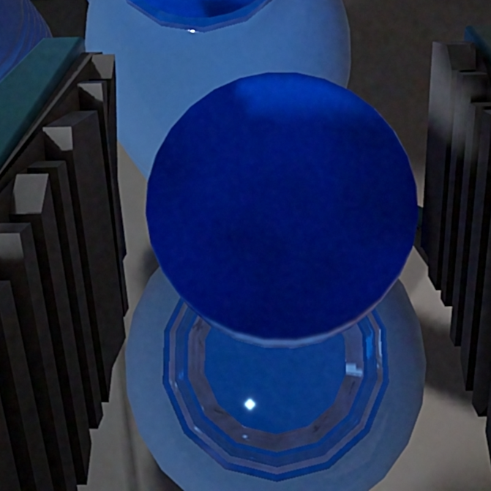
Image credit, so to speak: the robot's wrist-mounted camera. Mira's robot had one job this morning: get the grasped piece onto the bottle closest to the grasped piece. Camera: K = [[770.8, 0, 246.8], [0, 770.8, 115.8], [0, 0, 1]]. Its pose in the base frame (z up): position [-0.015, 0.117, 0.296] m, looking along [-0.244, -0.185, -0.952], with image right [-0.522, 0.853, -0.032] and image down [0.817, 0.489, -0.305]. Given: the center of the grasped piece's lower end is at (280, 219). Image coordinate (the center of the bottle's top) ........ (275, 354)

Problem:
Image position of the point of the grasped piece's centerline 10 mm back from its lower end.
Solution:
(280, 202)
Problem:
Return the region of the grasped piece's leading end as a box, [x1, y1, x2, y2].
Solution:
[157, 103, 403, 348]
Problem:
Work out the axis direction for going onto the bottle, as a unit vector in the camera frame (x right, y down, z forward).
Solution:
[0.03, 0.30, 0.95]
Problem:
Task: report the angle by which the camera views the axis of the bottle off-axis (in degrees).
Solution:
1°
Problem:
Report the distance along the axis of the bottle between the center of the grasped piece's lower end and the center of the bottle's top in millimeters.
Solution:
Hard to tell from nearly end-on: roughly 0 to 10 mm. A look from the side would help.
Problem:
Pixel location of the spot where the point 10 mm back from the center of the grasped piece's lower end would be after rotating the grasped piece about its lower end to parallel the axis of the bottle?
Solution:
(281, 202)
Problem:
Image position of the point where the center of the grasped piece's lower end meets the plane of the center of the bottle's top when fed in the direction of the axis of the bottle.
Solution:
(280, 226)
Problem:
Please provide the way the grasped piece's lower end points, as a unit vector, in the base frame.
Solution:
[0.00, 0.00, -1.00]
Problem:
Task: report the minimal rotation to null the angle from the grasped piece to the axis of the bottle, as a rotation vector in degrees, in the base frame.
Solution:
[0, 0, 0]
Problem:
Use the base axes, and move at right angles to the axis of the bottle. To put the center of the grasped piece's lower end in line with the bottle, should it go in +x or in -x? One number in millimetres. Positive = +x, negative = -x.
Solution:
13.3
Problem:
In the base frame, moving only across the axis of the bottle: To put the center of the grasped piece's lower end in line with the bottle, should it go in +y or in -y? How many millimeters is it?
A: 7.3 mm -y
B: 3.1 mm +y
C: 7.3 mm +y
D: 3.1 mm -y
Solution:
C
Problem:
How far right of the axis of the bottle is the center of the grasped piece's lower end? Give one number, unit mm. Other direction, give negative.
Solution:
0.7
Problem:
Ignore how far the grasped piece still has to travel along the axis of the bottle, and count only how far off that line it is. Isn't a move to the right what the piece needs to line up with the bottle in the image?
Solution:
No
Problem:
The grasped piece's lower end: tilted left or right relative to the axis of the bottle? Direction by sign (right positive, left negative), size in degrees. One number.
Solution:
0
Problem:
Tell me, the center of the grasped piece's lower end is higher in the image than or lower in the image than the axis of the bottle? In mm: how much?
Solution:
higher, 15.2 mm
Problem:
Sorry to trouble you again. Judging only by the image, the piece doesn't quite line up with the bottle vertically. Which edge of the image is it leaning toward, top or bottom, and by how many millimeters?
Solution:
Top, 15.2 mm
